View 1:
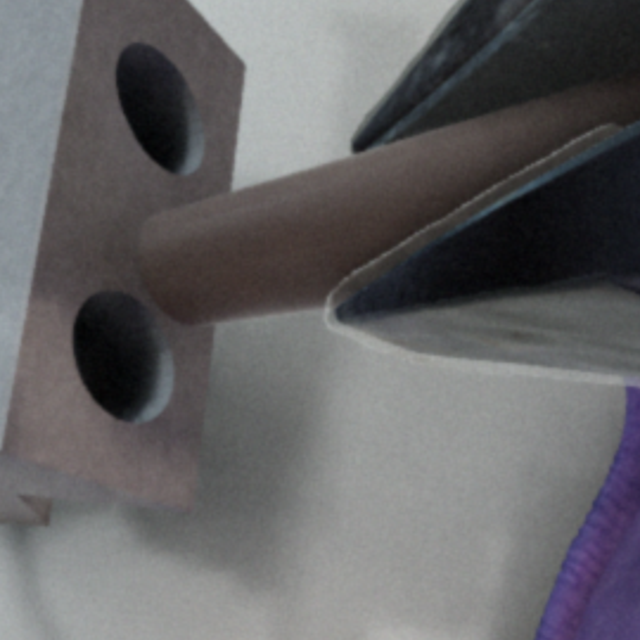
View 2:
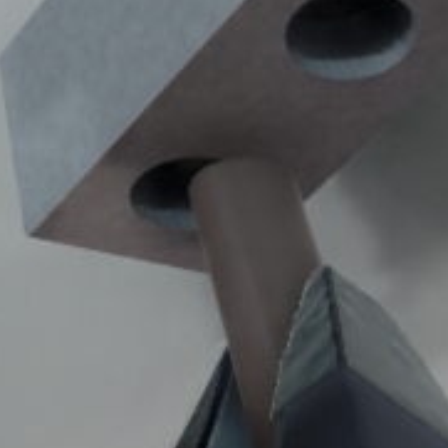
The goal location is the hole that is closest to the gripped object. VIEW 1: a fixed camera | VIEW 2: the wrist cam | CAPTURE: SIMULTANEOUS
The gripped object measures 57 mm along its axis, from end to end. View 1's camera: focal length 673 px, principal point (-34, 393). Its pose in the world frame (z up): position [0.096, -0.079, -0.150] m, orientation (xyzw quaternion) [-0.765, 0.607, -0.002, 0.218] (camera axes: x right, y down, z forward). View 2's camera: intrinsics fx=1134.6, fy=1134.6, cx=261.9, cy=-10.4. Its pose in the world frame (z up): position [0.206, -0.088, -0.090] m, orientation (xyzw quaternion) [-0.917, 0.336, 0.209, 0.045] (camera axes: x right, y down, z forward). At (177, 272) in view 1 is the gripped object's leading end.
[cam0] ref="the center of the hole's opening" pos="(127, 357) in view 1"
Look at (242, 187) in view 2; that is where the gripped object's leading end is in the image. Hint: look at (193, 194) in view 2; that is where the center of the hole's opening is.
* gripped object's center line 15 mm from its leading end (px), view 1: (309, 244)
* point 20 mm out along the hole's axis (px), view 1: (295, 340)
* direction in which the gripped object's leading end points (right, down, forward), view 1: [-0.62, 0.04, 0.79]
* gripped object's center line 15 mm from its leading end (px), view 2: (272, 285)
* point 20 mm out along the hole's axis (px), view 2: (230, 321)
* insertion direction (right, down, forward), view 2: [-0.27, -0.67, 0.69]
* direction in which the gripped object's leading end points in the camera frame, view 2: [-0.25, -0.67, 0.69]
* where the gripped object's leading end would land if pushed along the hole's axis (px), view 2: (231, 151)
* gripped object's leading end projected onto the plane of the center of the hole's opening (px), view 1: (134, 281)
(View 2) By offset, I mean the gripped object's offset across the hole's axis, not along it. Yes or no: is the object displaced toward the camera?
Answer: Yes
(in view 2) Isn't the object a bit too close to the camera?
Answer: Yes
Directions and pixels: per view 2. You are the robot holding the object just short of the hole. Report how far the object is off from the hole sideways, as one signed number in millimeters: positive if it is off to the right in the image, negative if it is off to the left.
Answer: +6.6 mm
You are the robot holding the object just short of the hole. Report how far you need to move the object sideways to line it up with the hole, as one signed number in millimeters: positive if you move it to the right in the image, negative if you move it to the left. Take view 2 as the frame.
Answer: -6.6 mm
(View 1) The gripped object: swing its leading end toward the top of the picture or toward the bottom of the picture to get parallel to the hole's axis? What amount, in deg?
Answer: 0.2° up
